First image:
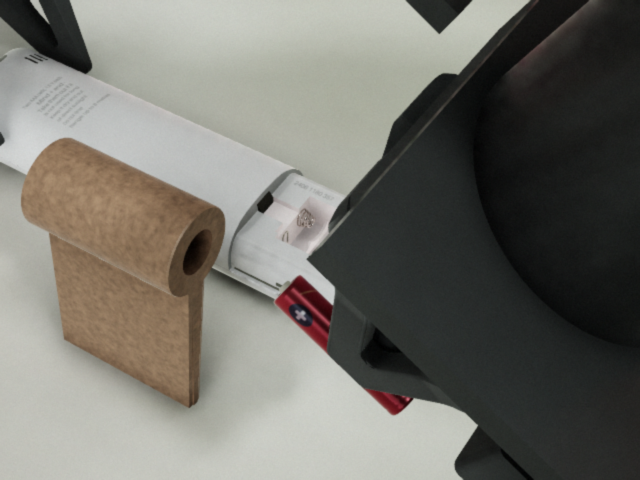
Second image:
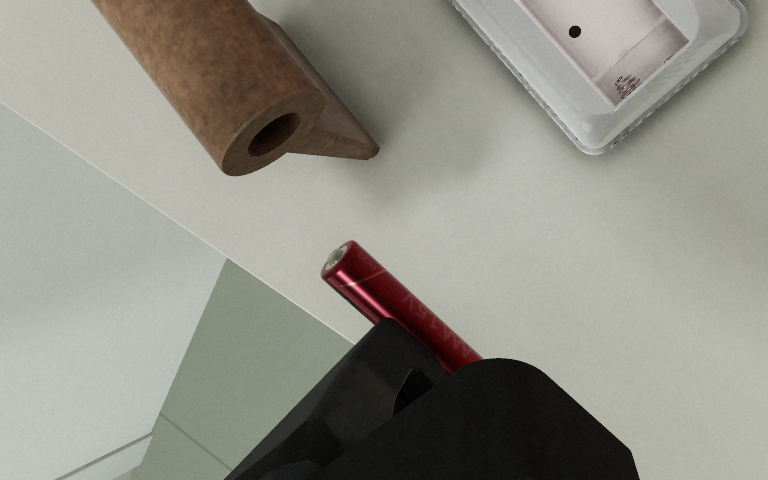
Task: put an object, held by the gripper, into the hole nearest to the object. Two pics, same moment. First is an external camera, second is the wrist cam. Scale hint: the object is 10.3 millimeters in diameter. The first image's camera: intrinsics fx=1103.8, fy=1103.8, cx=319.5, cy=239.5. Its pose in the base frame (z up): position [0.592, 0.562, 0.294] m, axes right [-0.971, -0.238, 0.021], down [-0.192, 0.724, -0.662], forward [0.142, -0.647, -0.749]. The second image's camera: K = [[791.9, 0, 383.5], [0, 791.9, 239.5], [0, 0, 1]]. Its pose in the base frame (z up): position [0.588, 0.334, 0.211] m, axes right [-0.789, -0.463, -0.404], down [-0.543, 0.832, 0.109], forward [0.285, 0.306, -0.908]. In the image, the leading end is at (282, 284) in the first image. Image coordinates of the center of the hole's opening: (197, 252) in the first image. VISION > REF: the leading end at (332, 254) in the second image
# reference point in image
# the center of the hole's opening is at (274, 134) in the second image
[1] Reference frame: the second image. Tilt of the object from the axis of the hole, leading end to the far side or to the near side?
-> near side
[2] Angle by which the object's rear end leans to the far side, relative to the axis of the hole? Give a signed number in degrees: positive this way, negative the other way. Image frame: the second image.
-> 27
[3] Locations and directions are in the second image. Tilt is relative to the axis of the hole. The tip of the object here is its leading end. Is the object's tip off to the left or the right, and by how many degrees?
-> The left, 9°
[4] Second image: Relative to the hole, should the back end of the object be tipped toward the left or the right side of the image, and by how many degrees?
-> Toward the left side, 9 degrees
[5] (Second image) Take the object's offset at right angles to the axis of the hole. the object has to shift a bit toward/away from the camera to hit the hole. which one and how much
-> away, 6.1 mm
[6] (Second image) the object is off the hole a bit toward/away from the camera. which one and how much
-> toward, 6.1 mm
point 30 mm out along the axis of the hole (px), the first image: (290, 298)
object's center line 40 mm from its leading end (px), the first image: (394, 391)
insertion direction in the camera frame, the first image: [-0.86, -0.40, 0.33]
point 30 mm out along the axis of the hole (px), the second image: (360, 243)
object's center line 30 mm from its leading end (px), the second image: (435, 347)
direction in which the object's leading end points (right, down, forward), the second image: [-0.70, -0.65, -0.28]
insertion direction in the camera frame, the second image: [-0.62, -0.77, 0.18]
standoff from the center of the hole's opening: 29.4 mm
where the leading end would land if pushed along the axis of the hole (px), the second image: (245, 143)
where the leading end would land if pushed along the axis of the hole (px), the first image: (189, 239)
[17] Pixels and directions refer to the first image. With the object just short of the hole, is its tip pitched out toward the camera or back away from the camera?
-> Out toward the camera
